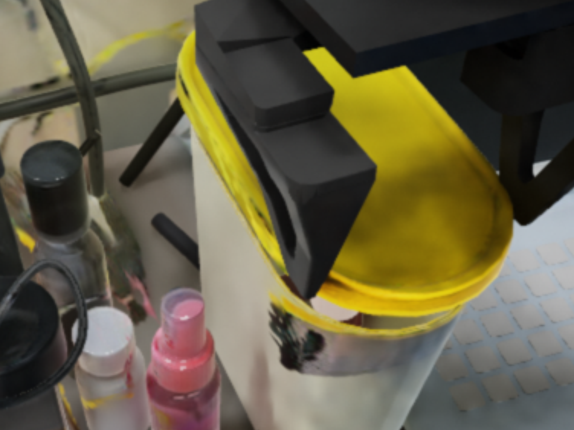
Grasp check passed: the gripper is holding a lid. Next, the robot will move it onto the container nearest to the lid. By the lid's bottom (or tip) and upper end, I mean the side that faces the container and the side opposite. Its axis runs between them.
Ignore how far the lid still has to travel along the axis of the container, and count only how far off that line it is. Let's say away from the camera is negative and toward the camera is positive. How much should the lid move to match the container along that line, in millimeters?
-8.4 mm
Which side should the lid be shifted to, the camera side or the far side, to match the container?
The far side, 8.4 mm.
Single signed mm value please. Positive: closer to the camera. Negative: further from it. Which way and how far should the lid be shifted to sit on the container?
-8.4
